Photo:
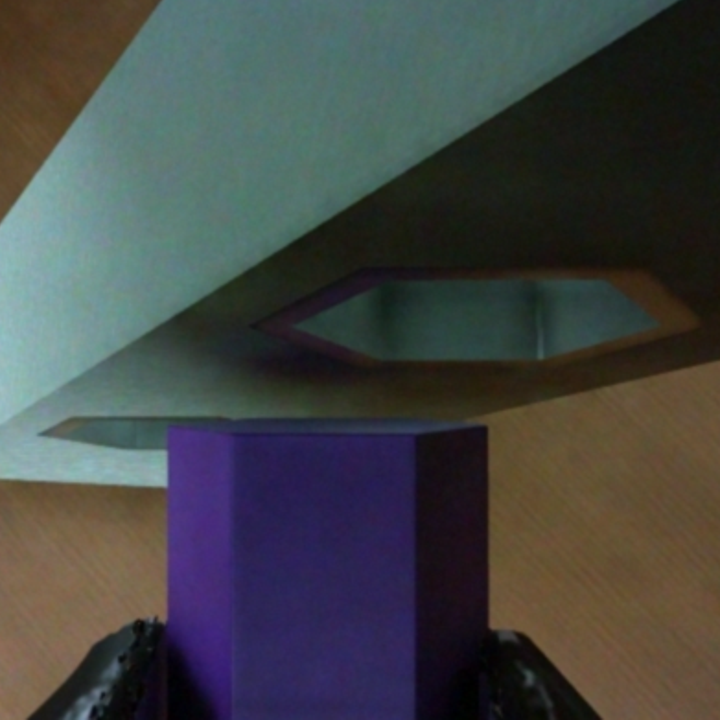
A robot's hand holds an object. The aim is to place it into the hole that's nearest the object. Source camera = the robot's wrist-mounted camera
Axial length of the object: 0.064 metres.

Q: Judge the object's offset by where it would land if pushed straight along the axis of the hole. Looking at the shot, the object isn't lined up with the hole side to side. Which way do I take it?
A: Right

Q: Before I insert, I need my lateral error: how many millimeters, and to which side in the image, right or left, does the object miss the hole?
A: 13 mm, left

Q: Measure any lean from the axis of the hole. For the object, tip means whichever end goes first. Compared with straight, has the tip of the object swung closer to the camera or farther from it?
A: closer

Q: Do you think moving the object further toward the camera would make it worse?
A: No

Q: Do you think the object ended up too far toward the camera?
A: No

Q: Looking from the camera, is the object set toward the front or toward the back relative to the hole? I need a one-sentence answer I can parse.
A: It is set toward the back.
